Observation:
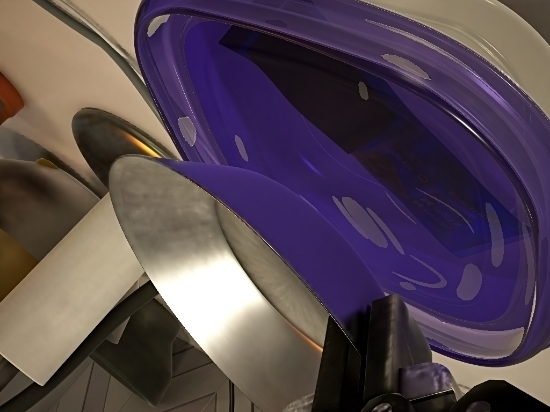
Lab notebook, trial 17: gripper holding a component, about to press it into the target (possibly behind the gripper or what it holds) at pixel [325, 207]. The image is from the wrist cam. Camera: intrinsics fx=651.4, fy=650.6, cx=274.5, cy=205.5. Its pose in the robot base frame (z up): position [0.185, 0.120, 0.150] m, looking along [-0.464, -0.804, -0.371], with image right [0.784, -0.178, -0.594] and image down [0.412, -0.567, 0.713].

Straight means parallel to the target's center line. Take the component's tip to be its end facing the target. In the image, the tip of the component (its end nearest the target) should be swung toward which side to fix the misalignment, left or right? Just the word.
left
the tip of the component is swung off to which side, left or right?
right
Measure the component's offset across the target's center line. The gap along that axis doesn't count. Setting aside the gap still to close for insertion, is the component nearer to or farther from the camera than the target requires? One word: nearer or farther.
nearer
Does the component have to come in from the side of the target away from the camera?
No
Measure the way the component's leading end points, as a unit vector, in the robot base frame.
[0.11, -0.13, -0.98]
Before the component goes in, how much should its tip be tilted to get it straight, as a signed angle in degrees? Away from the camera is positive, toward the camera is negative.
-4°
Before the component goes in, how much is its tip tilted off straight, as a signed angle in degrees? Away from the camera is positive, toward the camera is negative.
+4°
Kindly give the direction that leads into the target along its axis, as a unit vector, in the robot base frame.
[0.00, 0.00, -1.00]
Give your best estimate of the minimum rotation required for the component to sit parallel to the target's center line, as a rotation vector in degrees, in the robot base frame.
[8, 7, 0]
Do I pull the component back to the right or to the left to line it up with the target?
left
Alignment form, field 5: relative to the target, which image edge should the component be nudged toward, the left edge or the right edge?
Left edge
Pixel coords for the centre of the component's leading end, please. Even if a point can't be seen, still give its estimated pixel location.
(299, 272)
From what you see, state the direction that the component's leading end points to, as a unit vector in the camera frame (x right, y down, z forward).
[0.70, -0.58, 0.42]
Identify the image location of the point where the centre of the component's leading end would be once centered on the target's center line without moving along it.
(282, 261)
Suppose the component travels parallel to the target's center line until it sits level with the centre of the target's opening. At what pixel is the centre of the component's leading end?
(342, 217)
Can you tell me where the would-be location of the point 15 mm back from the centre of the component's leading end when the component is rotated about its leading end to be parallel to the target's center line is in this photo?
(274, 305)
